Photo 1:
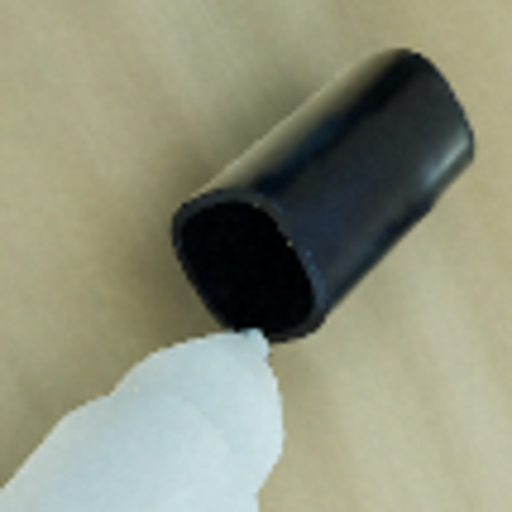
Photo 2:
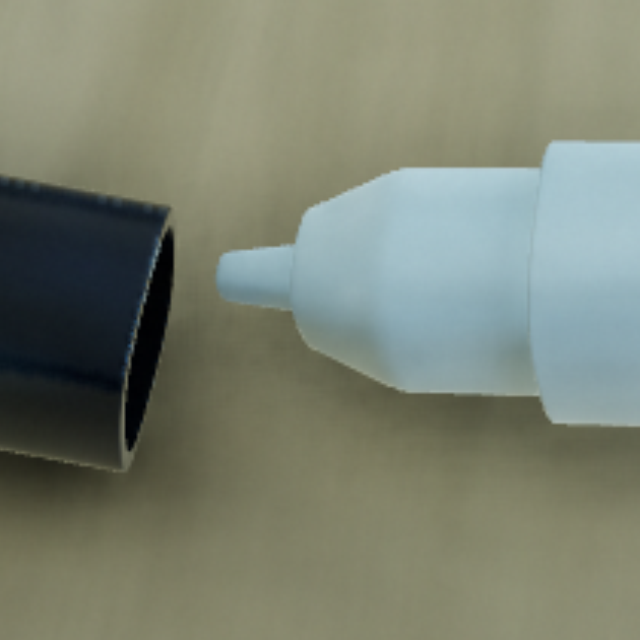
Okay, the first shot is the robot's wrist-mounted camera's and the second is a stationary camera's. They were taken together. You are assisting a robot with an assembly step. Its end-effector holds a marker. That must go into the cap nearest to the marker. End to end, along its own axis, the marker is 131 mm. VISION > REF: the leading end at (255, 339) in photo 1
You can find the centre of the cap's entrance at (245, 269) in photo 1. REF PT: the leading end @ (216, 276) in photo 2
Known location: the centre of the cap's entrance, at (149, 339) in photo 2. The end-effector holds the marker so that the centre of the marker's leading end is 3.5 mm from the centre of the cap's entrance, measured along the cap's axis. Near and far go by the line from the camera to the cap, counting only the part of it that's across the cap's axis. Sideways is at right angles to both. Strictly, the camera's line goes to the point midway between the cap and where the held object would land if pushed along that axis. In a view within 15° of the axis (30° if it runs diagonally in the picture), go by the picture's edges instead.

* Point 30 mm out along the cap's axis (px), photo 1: (55, 440)
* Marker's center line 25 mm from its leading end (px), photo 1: (155, 481)
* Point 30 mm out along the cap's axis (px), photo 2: (559, 416)
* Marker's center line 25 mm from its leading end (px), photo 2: (550, 282)
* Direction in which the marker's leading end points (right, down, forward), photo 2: [-0.97, 0.00, 0.23]
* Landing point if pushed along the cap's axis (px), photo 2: (169, 267)
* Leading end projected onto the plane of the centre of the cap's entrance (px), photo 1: (274, 321)
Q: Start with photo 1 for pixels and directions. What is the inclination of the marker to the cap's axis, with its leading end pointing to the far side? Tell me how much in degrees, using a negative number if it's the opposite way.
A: 14
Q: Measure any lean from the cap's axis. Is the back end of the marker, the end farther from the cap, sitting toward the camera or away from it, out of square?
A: Toward the camera
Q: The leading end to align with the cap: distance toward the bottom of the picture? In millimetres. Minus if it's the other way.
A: -5.8
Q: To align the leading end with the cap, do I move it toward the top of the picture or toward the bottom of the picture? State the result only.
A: Up
